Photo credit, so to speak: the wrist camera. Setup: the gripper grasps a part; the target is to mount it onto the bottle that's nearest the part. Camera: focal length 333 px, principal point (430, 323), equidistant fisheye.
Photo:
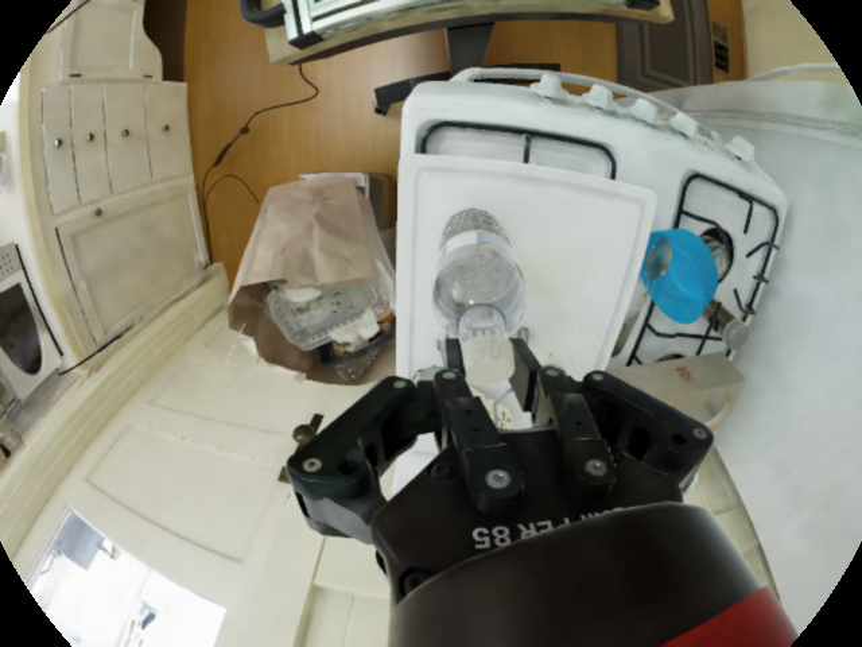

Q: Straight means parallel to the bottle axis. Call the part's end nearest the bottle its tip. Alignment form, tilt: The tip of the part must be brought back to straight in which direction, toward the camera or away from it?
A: The tip must be brought back 23° away from the camera.
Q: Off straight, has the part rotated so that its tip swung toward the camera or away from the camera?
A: Toward the camera
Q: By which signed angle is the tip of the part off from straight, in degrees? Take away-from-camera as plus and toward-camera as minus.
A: -23°
